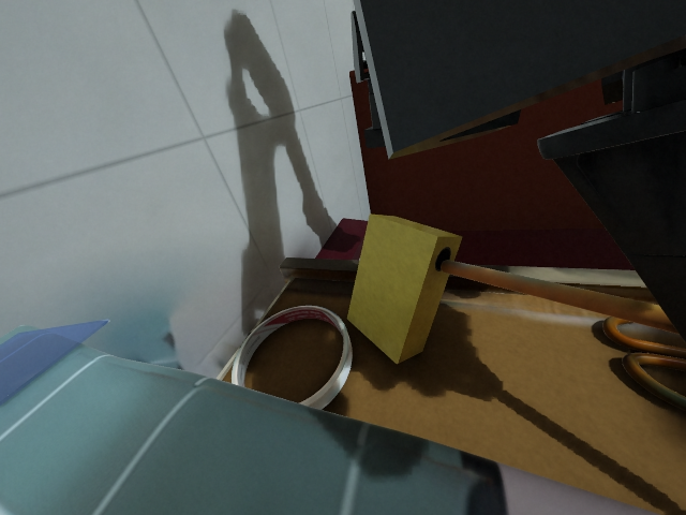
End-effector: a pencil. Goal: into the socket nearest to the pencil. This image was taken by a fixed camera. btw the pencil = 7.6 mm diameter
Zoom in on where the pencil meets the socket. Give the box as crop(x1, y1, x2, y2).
crop(400, 220, 510, 330)
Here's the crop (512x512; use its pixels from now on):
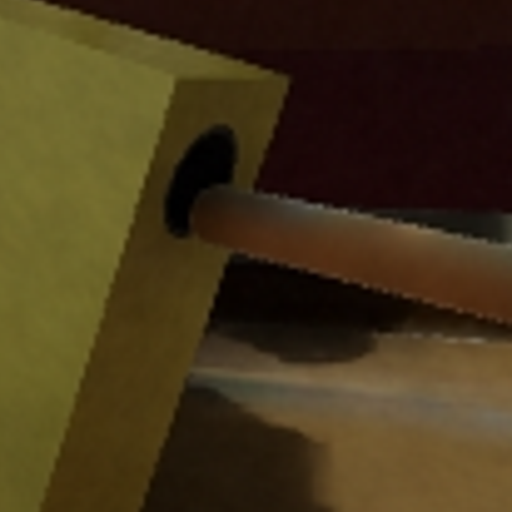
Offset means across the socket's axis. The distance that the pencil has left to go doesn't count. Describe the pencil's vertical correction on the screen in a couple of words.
Move it up
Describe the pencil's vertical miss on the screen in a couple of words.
Too far down
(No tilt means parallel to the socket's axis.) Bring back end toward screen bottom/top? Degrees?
Toward screen bottom, 9°
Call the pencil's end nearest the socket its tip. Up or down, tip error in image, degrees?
Down 9°
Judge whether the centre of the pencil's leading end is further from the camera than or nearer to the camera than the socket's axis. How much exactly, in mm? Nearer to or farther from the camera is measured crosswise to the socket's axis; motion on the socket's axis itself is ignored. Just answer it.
1.2 mm further
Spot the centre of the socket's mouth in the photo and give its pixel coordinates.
[201, 182]
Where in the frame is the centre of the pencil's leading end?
[200, 211]
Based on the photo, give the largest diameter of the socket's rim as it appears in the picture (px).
106
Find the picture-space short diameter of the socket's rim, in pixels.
49
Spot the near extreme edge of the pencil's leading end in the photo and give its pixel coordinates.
[186, 206]
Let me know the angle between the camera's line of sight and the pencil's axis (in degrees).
63
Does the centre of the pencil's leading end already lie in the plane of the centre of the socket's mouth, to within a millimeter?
yes
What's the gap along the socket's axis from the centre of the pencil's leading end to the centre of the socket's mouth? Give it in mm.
1.0 mm
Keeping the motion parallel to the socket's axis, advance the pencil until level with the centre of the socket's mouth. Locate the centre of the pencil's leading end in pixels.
[193, 208]
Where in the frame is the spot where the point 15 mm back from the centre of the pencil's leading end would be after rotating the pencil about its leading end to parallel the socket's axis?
[319, 261]
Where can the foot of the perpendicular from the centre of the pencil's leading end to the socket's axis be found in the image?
[208, 185]
